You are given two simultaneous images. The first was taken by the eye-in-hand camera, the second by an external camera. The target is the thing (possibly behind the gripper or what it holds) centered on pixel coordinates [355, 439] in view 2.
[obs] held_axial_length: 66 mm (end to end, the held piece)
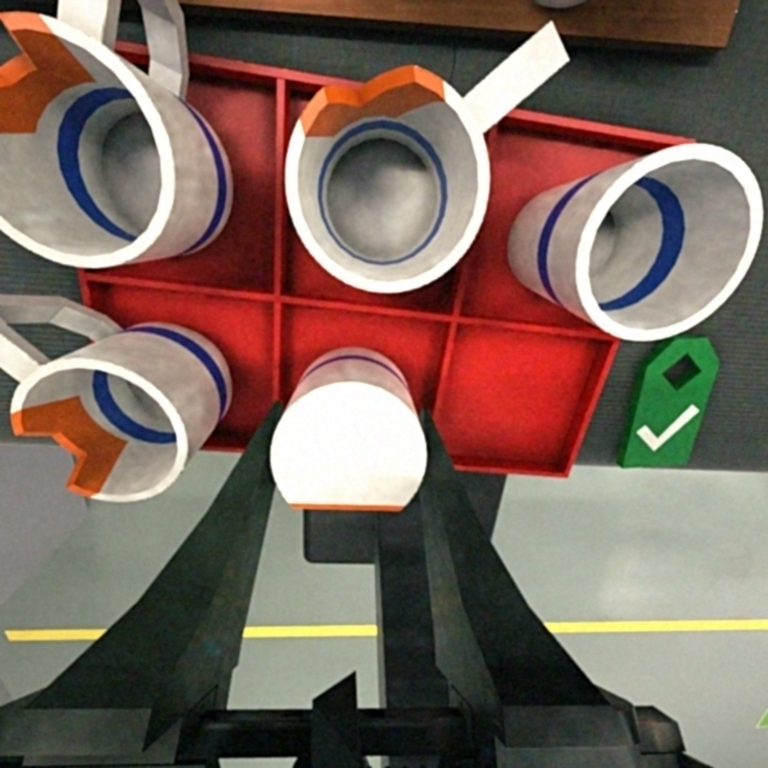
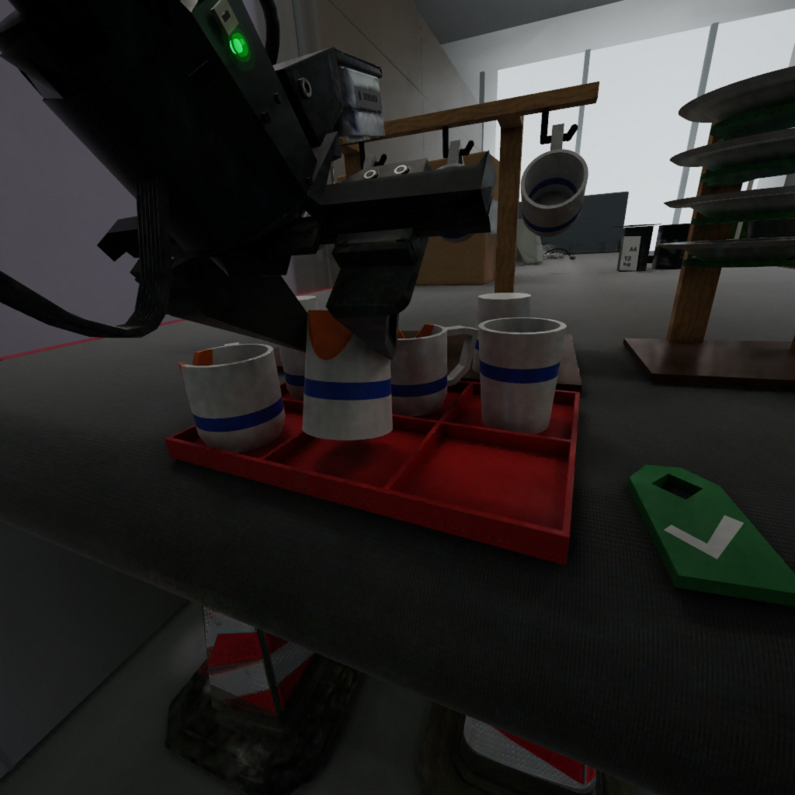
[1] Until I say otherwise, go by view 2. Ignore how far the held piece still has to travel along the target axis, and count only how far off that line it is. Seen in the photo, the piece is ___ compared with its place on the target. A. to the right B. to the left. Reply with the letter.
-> B

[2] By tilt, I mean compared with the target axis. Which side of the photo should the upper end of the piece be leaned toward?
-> The left.

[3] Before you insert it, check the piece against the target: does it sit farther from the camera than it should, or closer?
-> Closer

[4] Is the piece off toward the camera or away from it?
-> toward

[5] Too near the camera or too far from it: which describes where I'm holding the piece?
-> Too near the camera.

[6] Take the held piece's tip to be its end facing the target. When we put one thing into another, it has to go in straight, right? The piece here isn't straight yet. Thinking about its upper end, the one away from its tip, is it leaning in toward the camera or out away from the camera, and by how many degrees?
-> Out away from the camera, 10.6 degrees.
